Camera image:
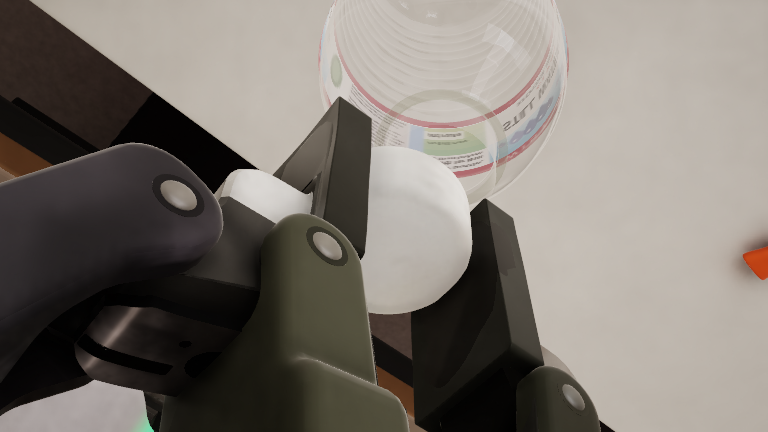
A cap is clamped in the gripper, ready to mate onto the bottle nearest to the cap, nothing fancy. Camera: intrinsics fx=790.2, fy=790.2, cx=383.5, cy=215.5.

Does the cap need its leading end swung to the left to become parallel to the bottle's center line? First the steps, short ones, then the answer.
Leading end at (387, 215)
10 mm back along its center line: (387, 249)
If it were straight, that would be at (382, 247)
The difference has a component of 5.5 px to the right
At about 6.07 px/mm, that's 5.5 / 6.07 = 0.9 mm
Its back end leans asin(0.9 / 10) = 5° that way, so its leading end points to the left
Answer: no

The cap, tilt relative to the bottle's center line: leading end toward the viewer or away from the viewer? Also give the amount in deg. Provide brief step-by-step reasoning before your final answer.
If it were straight, the cap would be seen about 32° from end-on
It's seen about 34° from end-on
Its back end leans 34 - 32 = 2° away from the viewer, so its leading end points toward the viewer
Answer: toward, 2 degrees

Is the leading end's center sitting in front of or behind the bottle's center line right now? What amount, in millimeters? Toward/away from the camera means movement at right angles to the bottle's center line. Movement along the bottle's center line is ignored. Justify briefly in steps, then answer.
Leading end at (387, 215), bottle at (438, 176)
Gap along the axis ≈ 19.4 mm
Pushed straight on, it lands at (396, 163)
Its miss has a component of 7.8 px toward the viewer
Scale that way ≈ 4.48 px/mm
Offset = 7.8 / 4.48 = 1.7 mm
Answer: in front, 1.7 mm

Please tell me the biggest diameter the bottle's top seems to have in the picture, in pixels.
113 px

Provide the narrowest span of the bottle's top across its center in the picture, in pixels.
98 px

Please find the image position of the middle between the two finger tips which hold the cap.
(391, 202)

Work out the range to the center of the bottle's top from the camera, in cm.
15.6 cm

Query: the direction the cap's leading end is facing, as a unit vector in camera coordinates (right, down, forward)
[0.01, -0.56, 0.83]

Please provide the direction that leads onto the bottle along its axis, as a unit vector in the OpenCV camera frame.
[0.09, -0.52, 0.85]

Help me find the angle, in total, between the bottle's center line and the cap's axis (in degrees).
6 degrees
